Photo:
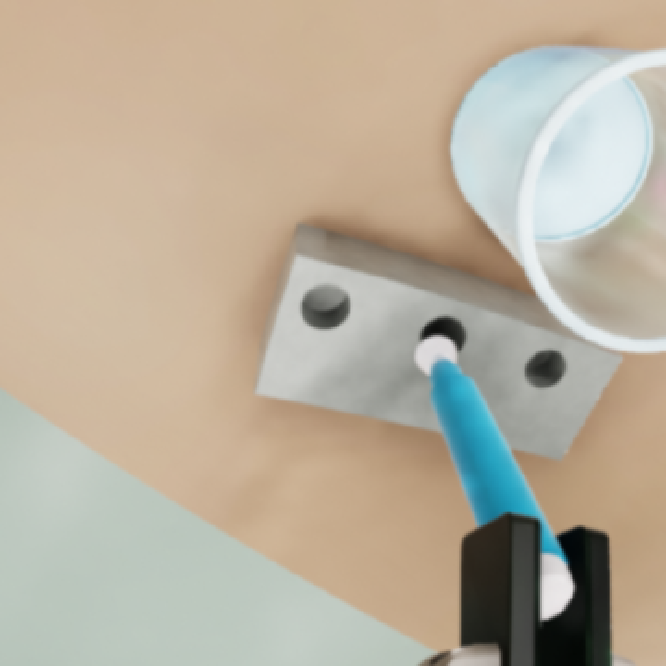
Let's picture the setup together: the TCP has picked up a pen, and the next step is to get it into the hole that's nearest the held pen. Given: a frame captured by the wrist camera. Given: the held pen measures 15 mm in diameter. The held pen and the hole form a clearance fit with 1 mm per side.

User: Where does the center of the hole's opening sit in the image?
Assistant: (443, 338)
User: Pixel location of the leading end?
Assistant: (435, 352)
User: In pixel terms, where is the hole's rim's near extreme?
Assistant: (434, 319)
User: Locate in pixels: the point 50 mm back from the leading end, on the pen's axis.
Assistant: (464, 417)
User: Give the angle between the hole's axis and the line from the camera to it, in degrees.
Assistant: 29°
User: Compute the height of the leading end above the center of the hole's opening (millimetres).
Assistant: 2.9 mm
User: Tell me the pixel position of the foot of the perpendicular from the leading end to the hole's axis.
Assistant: (444, 341)
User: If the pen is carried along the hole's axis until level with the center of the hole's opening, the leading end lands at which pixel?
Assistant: (433, 349)
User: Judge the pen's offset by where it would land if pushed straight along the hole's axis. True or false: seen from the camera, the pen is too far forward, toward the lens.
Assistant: False
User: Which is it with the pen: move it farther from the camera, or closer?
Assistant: Move it closer to the camera, 2.7 mm.
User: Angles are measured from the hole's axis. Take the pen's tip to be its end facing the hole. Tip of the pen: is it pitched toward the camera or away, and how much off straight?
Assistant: Away, 5°
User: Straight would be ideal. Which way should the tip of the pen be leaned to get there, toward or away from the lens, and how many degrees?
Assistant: Toward the lens, 5°
